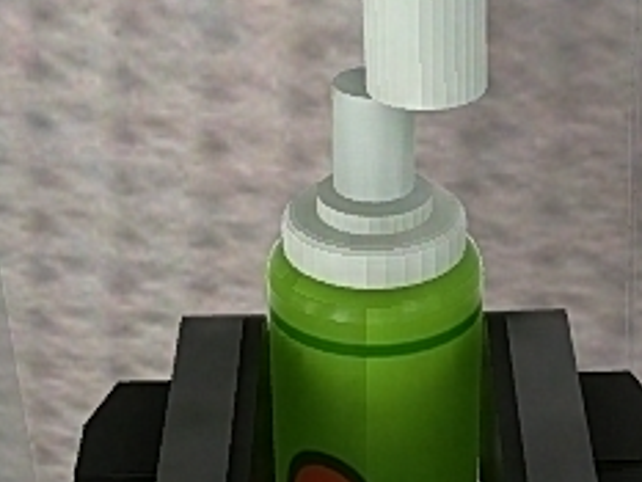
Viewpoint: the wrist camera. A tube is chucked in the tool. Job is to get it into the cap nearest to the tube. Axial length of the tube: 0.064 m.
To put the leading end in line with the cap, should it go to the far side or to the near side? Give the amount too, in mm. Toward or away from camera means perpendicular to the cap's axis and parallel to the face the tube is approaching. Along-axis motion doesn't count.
Near side, 1.6 mm
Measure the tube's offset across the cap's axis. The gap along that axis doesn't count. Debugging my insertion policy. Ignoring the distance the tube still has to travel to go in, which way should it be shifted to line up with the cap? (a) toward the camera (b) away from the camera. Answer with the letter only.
a
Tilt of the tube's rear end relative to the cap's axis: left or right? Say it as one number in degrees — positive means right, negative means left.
-2
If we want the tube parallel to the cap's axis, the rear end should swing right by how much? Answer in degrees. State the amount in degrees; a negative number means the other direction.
+2
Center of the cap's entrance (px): [426, 86]
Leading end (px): [373, 81]
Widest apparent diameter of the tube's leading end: 83 px
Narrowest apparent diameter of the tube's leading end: 32 px
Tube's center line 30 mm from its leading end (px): [376, 407]
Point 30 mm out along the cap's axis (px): [434, 415]
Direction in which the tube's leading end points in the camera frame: [0.02, -0.89, -0.46]
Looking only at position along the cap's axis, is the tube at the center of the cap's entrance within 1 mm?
Yes
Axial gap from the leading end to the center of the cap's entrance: 0.2 mm
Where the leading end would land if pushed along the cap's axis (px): [373, 79]
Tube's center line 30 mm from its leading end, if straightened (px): [386, 408]
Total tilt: 2°
